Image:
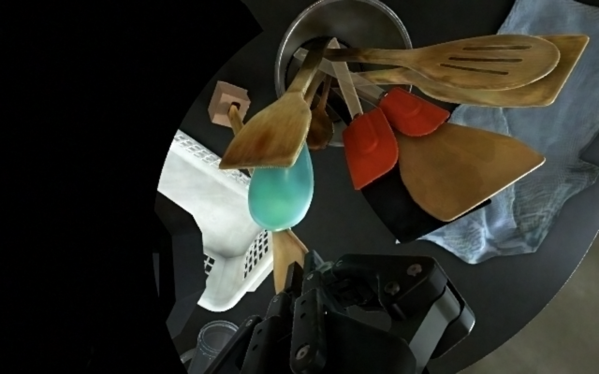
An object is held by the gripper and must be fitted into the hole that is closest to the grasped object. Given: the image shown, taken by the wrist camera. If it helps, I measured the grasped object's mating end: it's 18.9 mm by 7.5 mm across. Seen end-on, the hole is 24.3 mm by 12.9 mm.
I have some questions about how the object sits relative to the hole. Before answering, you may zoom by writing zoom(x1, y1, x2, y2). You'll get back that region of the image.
zoom(180, 50, 280, 150)
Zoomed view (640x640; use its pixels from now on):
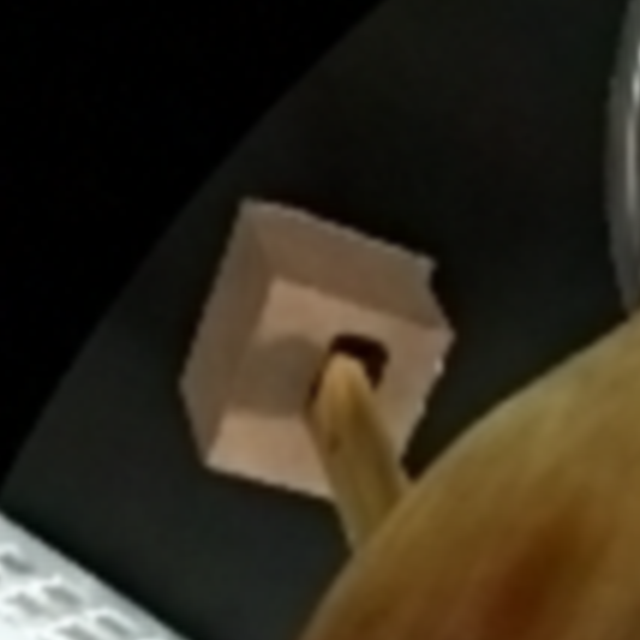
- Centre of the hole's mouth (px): [345, 386]
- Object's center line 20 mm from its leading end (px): [351, 443]
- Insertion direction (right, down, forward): [-0.36, -0.68, 0.64]
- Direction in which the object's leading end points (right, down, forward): [-0.35, -0.70, 0.62]
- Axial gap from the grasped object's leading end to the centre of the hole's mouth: 4.2 mm
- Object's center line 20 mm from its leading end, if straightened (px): [351, 441]
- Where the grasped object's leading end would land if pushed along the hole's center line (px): [328, 381]
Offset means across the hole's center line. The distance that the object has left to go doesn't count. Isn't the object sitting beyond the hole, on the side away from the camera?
No
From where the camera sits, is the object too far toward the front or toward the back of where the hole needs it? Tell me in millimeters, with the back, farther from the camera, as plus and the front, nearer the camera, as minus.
-2.5 mm
